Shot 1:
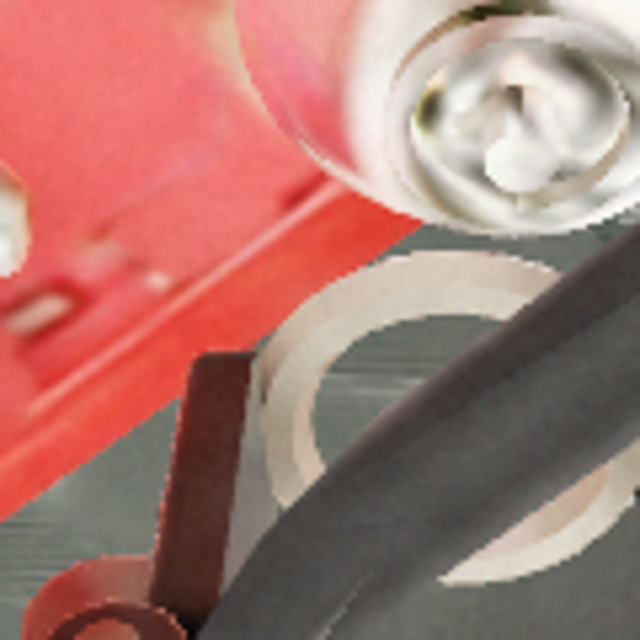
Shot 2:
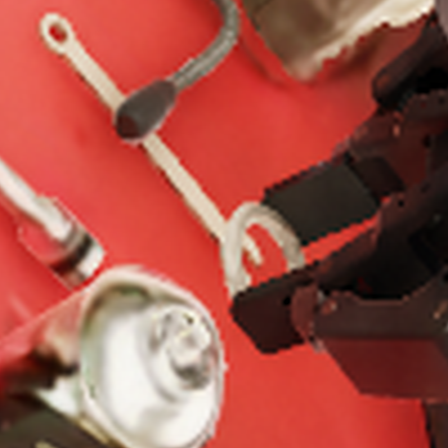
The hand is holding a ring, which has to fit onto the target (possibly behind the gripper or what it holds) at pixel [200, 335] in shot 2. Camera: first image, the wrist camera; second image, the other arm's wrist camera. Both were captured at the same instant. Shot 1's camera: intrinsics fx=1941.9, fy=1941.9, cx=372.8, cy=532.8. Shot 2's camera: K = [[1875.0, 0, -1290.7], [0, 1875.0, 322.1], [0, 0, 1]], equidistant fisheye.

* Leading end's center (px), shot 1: (454, 408)
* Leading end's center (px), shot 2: (260, 273)

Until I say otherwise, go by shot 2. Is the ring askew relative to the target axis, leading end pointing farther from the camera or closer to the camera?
Closer

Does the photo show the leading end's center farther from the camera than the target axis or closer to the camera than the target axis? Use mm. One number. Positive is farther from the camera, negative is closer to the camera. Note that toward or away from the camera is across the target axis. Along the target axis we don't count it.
4.0

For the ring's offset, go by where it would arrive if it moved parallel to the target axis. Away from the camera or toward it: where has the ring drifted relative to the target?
Away from it
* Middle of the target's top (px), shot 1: (521, 162)
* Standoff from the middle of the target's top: 31.9 mm

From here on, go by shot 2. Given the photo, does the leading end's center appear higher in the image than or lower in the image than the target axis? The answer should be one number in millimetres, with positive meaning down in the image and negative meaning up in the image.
-7.7

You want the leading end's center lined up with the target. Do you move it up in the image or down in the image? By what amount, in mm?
7.7 mm down
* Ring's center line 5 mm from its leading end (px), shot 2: (271, 268)

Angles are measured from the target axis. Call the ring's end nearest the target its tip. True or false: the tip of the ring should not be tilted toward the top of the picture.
True

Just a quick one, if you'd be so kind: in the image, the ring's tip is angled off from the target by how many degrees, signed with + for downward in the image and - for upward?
-7°
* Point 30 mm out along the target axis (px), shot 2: (259, 302)
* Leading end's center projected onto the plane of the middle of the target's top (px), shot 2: (197, 309)
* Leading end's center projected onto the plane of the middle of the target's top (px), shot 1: (454, 196)
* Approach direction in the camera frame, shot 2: [0.03, 0.33, 0.94]
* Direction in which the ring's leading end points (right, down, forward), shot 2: [-0.08, 0.24, 0.97]
